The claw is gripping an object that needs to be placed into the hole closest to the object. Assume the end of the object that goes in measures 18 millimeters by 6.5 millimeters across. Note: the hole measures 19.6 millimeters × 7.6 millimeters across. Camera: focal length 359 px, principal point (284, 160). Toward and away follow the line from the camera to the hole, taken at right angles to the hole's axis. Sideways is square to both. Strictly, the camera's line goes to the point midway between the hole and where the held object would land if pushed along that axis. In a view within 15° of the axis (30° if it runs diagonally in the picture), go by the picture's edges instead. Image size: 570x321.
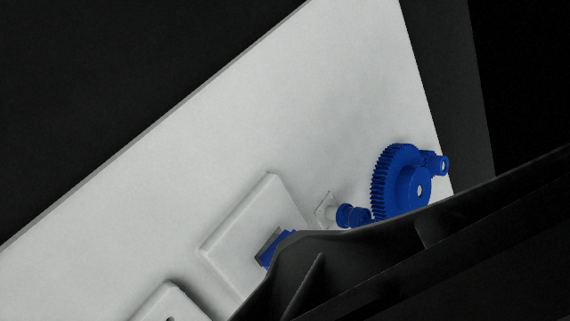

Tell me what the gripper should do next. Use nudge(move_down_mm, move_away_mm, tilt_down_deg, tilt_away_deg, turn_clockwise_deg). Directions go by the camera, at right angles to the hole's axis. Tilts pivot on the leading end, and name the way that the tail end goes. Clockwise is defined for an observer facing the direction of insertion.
nudge(0.1, 0.3, -6, 20, 3)
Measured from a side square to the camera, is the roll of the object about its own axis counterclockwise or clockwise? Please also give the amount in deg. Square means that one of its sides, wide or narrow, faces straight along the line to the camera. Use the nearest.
Clockwise, 11°
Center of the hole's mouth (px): (270, 246)
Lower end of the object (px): (276, 248)
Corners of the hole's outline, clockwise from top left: (279, 225), (286, 235), (261, 267), (253, 257)
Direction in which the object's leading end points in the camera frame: [-0.39, -0.03, 0.92]
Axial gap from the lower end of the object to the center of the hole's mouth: 4.2 mm
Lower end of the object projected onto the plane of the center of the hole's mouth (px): (270, 245)
